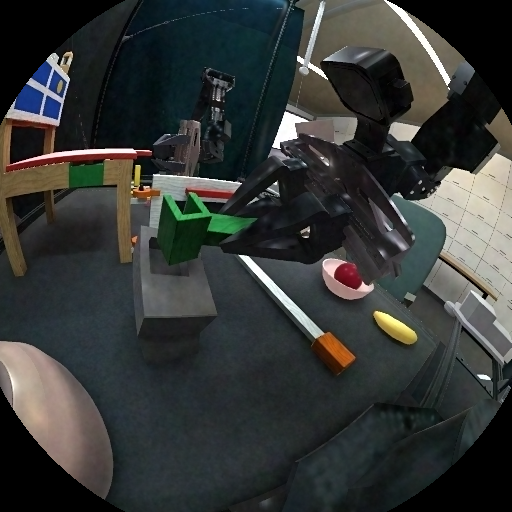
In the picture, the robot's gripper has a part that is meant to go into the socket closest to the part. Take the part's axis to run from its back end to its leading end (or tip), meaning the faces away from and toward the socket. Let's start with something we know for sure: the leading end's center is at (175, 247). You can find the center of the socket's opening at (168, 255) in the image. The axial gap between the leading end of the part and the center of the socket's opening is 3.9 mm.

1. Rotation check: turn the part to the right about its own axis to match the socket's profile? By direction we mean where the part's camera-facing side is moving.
No
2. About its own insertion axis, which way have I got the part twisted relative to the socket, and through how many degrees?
Counterclockwise, through 16 degrees.
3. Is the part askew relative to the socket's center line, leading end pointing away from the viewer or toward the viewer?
Away
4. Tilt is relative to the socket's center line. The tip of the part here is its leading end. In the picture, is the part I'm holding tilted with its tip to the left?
No
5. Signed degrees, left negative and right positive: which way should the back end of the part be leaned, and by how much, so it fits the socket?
+10°
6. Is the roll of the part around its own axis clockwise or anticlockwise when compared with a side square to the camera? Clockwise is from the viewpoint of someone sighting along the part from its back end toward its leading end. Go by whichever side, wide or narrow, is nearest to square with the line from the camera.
Anticlockwise
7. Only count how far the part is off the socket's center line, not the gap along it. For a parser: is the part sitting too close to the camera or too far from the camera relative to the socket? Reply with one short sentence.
It is too far from the camera.
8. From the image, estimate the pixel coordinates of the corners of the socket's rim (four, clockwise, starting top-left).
(148, 236), (182, 241), (189, 276), (150, 273)
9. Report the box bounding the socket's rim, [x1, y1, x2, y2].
[148, 236, 189, 276]
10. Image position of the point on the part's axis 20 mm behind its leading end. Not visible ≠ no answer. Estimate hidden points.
(180, 227)
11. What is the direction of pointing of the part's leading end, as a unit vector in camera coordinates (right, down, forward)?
[-0.42, 0.64, 0.64]
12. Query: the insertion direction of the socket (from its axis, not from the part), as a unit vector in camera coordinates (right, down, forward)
[-0.57, 0.63, 0.52]
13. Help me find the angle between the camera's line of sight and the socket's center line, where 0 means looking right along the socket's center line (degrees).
44
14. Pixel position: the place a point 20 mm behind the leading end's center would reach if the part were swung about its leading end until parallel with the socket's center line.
(185, 228)
